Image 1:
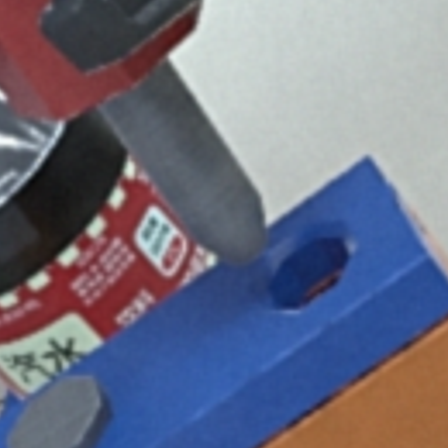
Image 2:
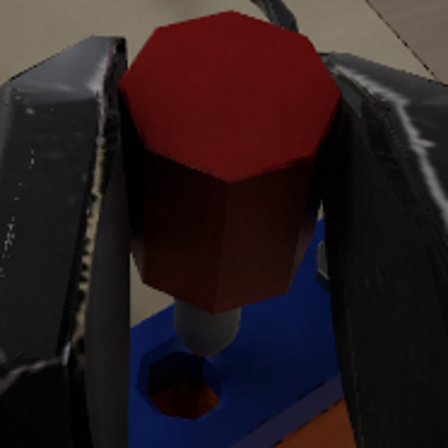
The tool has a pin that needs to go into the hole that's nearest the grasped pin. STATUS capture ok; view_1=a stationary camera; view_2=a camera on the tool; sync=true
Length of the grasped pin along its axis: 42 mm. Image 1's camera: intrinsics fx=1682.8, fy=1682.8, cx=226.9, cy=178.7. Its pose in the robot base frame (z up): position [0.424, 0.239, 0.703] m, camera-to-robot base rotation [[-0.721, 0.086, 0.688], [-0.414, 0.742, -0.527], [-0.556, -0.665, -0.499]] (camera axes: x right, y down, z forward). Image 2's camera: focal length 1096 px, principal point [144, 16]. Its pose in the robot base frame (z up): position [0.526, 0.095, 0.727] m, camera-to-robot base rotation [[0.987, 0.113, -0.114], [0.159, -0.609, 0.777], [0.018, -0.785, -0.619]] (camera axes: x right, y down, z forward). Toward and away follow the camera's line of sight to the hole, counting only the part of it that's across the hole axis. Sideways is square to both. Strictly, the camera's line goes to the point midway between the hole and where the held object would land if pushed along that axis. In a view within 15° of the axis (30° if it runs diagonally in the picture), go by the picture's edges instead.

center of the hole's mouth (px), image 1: [302, 266]
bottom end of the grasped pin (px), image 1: [249, 252]
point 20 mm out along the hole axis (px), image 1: [171, 108]
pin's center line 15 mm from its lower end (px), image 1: [157, 117]
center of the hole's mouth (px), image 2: [184, 379]
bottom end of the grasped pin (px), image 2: [203, 340]
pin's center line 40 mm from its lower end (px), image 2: [229, 103]
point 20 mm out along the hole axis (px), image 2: [192, 261]
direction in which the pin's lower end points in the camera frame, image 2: [-0.01, 0.70, 0.72]
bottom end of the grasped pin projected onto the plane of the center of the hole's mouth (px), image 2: [201, 364]
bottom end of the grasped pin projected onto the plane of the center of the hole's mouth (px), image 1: [278, 286]
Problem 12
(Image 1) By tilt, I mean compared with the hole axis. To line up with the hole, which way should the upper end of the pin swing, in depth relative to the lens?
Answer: Toward the lens
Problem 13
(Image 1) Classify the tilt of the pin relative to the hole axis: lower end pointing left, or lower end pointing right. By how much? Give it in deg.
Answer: left, 5°
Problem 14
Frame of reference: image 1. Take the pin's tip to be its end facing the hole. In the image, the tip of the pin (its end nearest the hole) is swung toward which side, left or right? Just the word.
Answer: left
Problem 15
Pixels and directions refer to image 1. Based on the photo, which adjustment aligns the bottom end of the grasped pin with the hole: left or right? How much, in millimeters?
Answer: right, 2.7 mm
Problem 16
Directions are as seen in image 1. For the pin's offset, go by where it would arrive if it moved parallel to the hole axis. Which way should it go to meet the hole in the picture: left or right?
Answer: Right
